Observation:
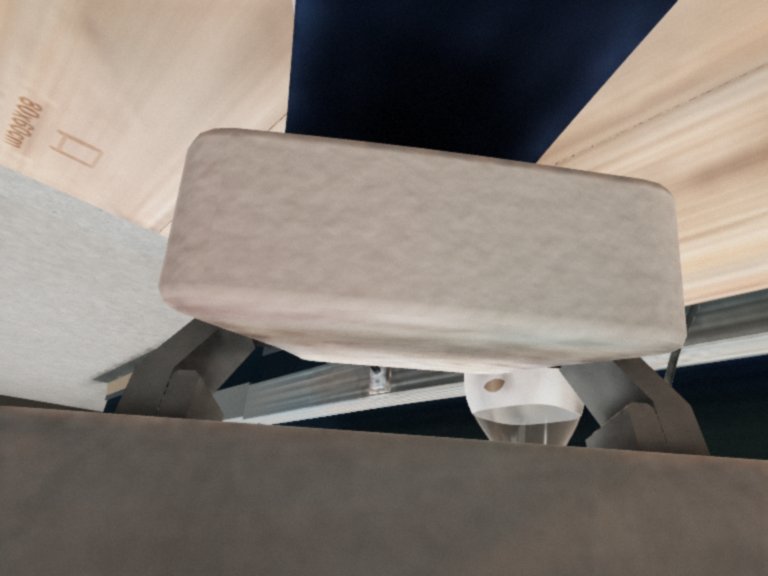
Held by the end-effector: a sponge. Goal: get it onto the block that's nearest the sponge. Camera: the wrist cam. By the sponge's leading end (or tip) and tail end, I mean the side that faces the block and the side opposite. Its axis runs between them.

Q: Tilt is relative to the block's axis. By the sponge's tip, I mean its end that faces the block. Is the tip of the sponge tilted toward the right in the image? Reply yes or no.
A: yes

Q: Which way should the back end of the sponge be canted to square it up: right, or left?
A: It should be canted right.

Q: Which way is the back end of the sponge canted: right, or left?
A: It's canted left.

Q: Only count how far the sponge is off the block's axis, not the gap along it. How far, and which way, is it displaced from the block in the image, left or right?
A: 4.7 mm right

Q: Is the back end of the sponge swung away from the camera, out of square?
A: Yes

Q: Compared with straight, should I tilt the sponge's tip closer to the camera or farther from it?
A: Farther from the camera.

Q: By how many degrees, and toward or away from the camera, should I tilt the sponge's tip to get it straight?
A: 14 degrees, away from the camera.

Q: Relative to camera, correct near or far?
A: Near

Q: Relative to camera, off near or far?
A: Far
